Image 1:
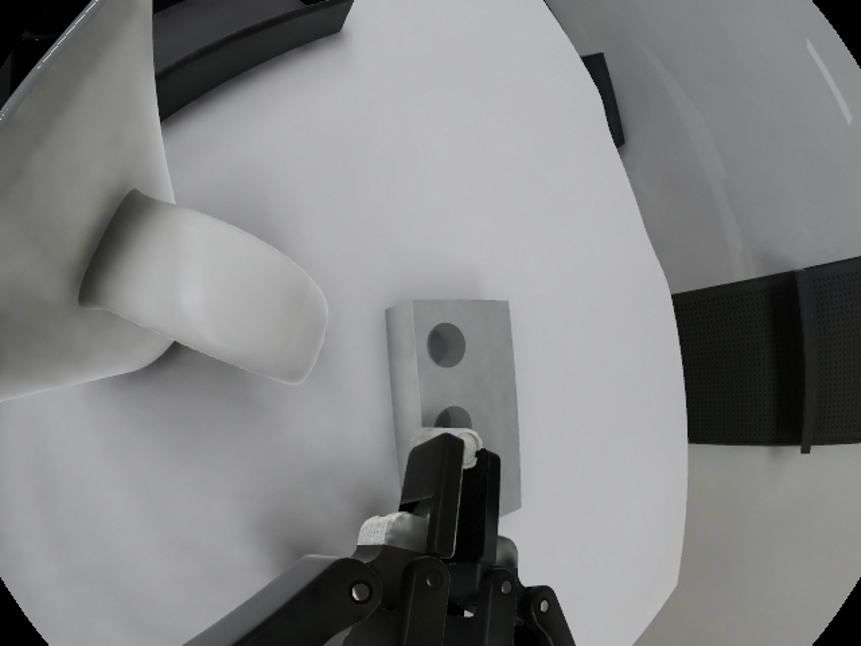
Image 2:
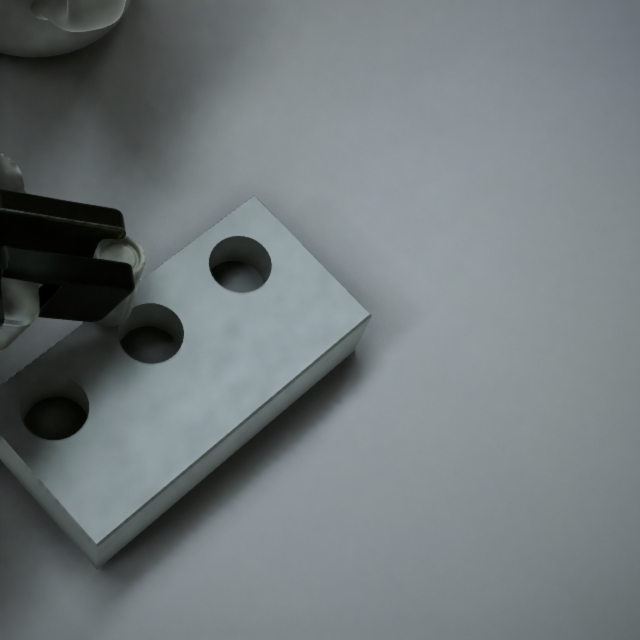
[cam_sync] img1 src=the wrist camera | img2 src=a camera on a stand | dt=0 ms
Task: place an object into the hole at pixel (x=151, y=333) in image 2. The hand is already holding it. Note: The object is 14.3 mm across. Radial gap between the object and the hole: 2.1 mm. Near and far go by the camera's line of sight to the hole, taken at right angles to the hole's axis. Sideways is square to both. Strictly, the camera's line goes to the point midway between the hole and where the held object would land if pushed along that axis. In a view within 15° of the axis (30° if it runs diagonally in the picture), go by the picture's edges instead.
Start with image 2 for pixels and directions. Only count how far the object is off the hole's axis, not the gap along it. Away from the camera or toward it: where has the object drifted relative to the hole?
Away from it
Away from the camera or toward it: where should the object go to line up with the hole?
Toward it
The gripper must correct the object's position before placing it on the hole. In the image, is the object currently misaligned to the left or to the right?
To the left
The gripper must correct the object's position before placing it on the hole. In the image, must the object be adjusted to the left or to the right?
To the right
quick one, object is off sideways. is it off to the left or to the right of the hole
to the left
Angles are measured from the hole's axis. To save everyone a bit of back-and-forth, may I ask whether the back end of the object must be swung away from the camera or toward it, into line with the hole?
Toward
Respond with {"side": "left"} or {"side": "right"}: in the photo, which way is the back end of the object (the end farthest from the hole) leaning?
{"side": "right"}
